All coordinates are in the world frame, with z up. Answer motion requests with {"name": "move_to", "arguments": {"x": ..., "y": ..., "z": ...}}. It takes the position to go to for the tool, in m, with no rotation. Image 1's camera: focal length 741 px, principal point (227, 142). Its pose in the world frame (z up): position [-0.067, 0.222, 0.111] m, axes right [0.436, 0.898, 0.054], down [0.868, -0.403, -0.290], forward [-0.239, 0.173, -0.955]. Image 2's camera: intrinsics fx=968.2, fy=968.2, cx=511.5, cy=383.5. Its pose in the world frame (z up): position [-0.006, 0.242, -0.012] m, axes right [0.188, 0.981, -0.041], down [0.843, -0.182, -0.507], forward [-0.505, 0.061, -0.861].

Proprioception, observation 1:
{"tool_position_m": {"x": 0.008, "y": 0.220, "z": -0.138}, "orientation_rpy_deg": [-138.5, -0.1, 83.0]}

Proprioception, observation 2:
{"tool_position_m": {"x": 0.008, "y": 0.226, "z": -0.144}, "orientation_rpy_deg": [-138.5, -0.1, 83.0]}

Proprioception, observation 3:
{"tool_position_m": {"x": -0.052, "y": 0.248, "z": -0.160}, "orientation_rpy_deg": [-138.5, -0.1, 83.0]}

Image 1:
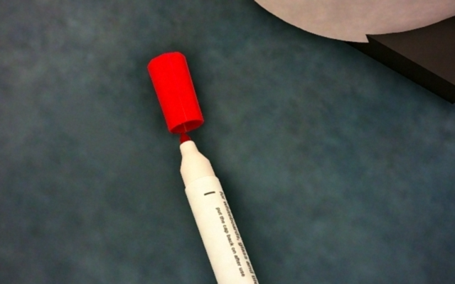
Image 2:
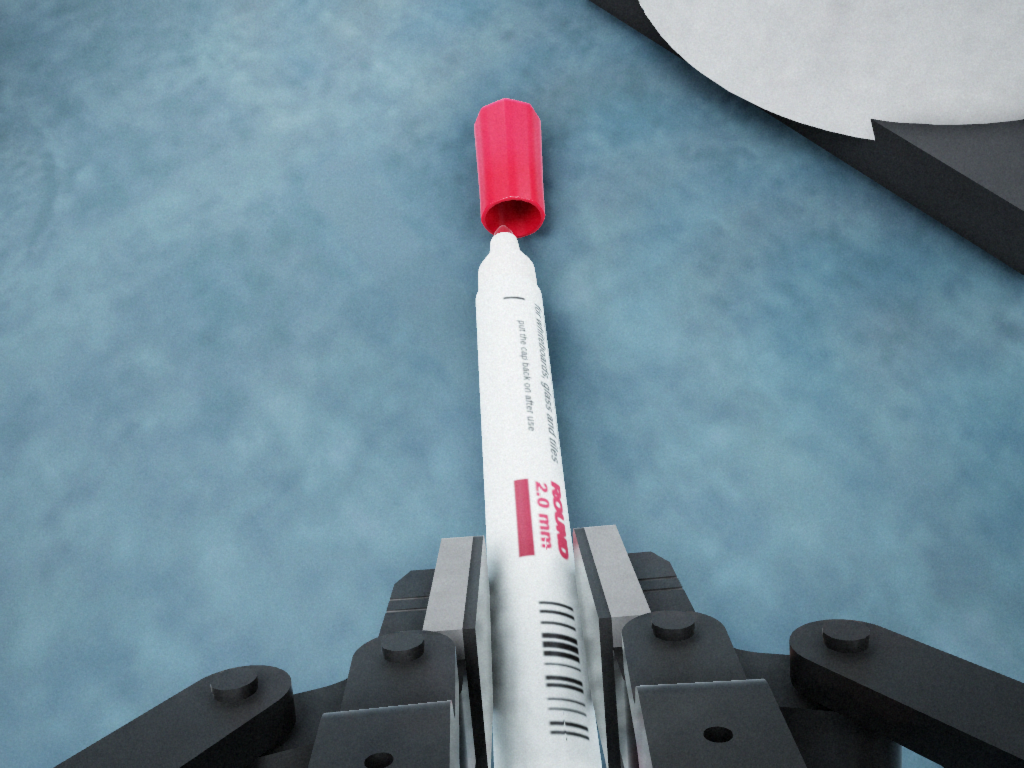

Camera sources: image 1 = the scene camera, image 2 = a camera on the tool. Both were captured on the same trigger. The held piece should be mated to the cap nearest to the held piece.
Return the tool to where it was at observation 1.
{"name": "move_to", "arguments": {"x": 0.008, "y": 0.220, "z": -0.138}}

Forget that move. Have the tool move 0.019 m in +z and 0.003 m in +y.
{"name": "move_to", "arguments": {"x": -0.052, "y": 0.251, "z": -0.141}}

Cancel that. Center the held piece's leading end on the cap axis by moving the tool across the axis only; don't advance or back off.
{"name": "move_to", "arguments": {"x": -0.052, "y": 0.251, "z": -0.160}}
